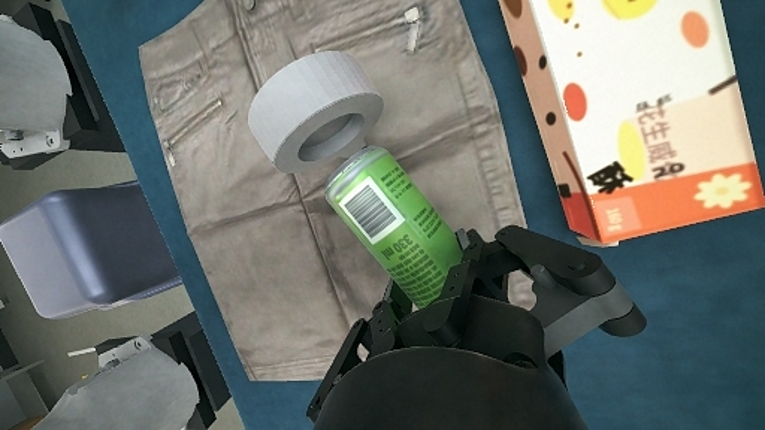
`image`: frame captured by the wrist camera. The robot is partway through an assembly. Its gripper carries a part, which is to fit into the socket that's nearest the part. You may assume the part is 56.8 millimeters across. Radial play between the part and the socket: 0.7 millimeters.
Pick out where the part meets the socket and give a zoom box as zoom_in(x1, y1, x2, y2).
zoom_in(190, 30, 500, 340)
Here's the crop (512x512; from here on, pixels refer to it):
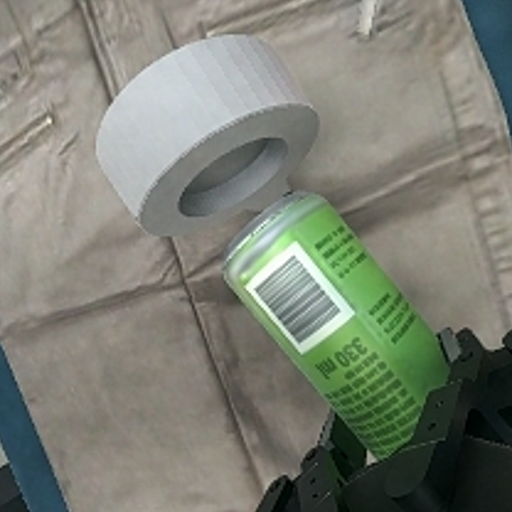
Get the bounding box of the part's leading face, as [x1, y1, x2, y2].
[220, 189, 304, 259]
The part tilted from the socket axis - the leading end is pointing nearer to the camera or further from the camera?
nearer
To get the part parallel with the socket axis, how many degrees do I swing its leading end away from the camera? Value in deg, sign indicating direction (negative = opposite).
2
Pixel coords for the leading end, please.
[263, 225]
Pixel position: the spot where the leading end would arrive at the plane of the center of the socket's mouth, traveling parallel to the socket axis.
[231, 175]
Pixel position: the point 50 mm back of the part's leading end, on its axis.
[334, 312]
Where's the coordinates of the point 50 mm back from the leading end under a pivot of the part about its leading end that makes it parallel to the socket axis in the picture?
[324, 319]
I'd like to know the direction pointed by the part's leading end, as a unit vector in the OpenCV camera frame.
[-0.64, -0.77, -0.05]
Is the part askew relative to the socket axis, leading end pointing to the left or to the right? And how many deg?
left, 7°
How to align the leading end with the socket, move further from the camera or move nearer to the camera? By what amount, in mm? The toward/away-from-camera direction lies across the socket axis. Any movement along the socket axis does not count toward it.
Unclear from this view: probably between 3.0 mm nearer and 10.0 mm further. I'd look again from closer, or from another side.
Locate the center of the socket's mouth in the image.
[235, 180]
